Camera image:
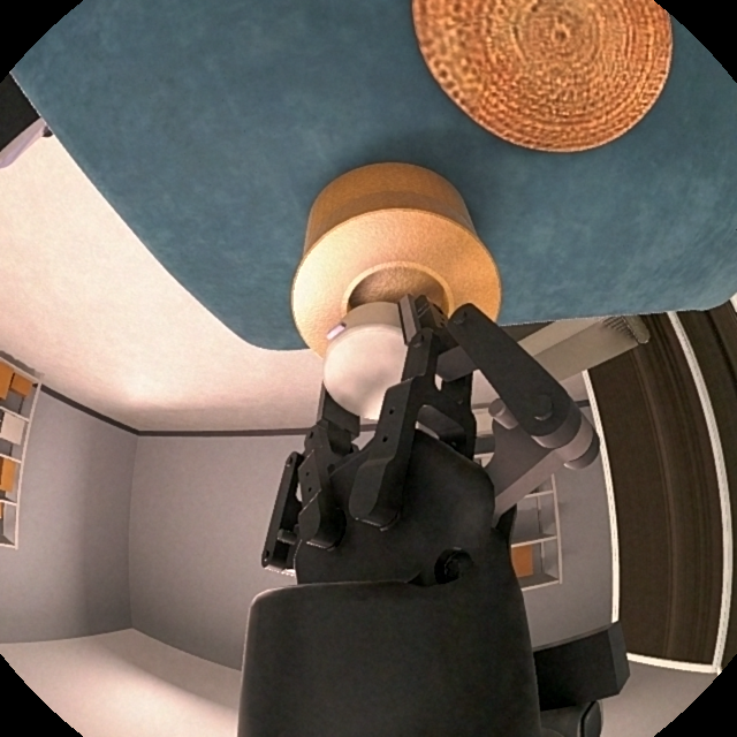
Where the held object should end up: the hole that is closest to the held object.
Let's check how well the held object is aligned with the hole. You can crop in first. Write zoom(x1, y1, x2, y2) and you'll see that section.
zoom(280, 210, 500, 430)
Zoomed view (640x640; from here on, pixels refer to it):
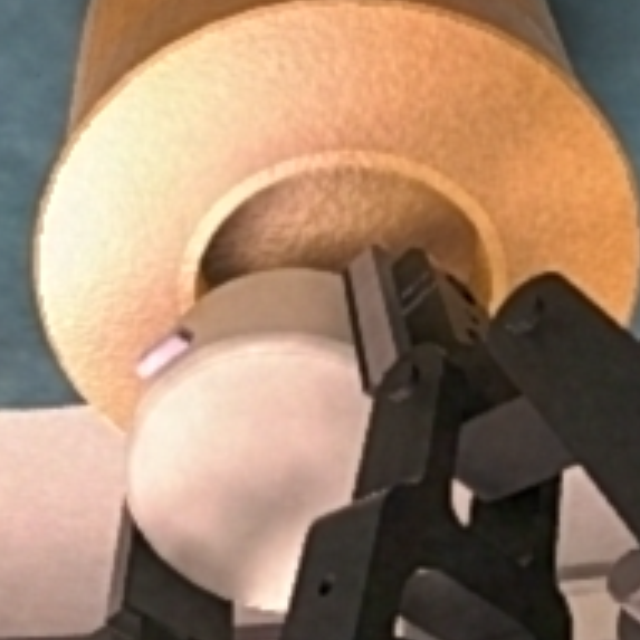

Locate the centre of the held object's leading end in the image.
(298, 406)

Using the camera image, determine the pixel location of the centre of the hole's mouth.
(344, 298)

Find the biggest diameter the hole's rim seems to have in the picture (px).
299

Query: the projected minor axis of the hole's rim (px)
241

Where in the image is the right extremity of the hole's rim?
(492, 289)

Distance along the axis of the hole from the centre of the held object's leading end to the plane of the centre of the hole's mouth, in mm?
14.3 mm

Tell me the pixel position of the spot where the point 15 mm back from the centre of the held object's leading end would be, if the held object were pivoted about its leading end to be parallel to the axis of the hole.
(301, 465)

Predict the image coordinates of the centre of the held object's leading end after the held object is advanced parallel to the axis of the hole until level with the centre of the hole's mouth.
(296, 355)

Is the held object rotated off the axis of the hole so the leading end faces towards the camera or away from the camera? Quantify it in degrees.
12° away

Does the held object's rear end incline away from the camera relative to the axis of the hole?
No

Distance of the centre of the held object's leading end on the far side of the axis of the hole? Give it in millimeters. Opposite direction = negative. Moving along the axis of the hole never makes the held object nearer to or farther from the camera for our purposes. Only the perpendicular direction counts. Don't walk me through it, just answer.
+13.1

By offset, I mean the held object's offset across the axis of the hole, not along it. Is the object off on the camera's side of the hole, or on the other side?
the other side

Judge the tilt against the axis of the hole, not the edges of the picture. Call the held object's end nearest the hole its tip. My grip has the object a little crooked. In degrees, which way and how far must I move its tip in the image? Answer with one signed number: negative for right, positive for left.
5°

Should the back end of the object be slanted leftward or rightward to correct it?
It should be slanted rightward.
